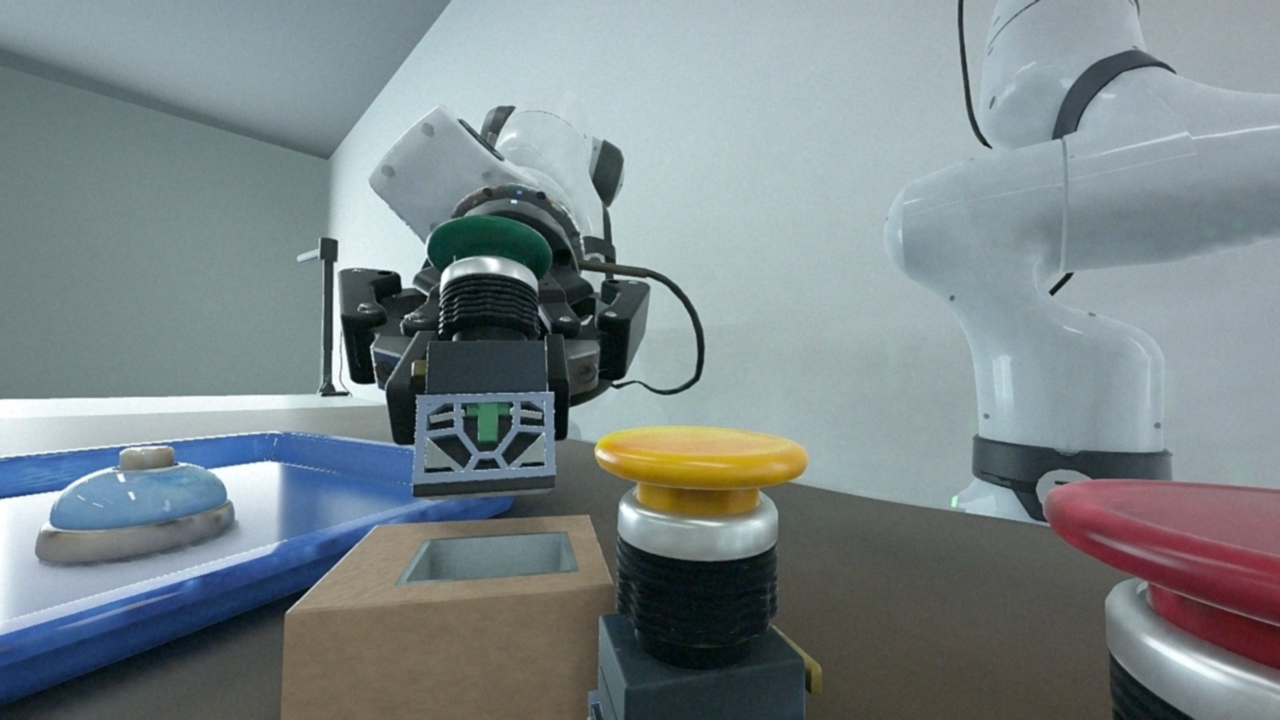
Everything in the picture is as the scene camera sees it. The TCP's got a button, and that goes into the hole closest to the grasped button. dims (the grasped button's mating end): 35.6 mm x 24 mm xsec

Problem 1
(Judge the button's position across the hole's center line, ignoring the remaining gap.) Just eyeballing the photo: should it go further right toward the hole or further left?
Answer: It should go further right.

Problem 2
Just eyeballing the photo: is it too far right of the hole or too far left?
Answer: It's too far left.

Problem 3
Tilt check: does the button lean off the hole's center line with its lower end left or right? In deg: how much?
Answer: 1° right

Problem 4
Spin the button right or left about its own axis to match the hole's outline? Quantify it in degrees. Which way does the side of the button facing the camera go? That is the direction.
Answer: 1° left

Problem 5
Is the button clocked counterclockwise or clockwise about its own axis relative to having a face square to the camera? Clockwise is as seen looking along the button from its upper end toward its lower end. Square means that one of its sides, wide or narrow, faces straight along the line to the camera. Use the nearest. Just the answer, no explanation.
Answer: clockwise

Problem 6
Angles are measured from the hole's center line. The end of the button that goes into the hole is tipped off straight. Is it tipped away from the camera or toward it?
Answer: toward

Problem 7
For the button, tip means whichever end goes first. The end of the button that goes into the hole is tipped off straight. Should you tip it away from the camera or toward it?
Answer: away
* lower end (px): (489, 495)
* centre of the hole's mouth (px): (495, 553)
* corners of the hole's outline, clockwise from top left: (431, 540), (563, 532), (570, 569), (405, 582)
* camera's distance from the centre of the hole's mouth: 14.4 cm
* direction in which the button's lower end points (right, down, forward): [0.08, 0.94, -0.32]
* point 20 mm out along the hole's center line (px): (497, 481)

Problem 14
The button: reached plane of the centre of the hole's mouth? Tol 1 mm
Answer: no
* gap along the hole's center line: 16 mm
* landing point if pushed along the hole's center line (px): (487, 554)
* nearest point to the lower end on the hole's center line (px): (497, 494)
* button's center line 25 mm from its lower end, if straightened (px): (492, 404)
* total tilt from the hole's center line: 18°
